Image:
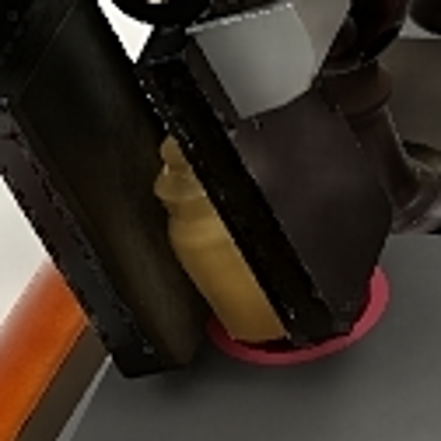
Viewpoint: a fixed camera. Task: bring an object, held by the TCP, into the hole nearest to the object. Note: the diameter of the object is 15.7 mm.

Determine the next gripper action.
Tilt the object's upper end 13° to the right and 6° toward the viewer, pivoting on its bottom. Move the object 1.1 mm to the right and 2.0 mm away from the viewer. Then guide it straight in.
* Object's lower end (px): (285,302)
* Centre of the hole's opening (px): (296,303)
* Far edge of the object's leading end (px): (279,269)
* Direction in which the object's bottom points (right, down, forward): [0.37, 0.74, 0.55]
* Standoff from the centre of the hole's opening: 2.0 mm
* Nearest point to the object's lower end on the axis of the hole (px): (292,289)
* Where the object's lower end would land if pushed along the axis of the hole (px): (289,316)
